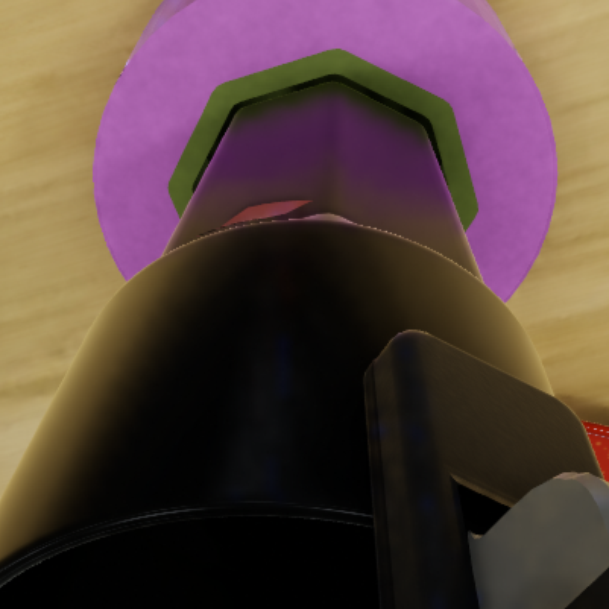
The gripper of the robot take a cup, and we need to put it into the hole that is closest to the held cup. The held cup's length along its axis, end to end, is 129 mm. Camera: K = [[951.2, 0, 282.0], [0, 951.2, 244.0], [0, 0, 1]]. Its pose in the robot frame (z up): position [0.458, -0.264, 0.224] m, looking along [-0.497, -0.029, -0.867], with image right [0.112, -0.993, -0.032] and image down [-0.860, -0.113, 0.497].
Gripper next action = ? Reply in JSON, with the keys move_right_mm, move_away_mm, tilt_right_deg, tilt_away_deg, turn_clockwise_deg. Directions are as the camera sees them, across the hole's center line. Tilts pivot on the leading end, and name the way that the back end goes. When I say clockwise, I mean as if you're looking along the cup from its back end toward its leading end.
{"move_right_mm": 0.0, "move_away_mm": 2.8, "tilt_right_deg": 2, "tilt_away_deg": 0, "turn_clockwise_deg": 0}
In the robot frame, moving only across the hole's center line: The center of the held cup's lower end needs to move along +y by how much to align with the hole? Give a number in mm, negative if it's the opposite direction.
-0.4
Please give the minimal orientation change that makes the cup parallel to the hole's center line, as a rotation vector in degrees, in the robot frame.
[2, 0, 0]
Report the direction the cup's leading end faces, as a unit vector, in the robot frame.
[0.00, -0.04, -1.00]
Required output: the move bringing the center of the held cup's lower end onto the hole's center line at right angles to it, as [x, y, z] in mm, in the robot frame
[-2.7, -0.4, 0.0]
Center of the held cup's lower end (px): x=322, y=197
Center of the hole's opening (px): x=323, y=199
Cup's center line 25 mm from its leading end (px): x=319, y=255
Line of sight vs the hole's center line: 27°
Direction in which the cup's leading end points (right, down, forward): [0.07, -0.49, 0.87]
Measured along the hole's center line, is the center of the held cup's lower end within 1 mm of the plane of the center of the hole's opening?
No
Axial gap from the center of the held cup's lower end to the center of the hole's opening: 4.6 mm
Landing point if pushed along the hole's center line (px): x=322, y=187
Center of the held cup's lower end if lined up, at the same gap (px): x=323, y=208
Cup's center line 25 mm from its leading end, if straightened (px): x=323, y=255
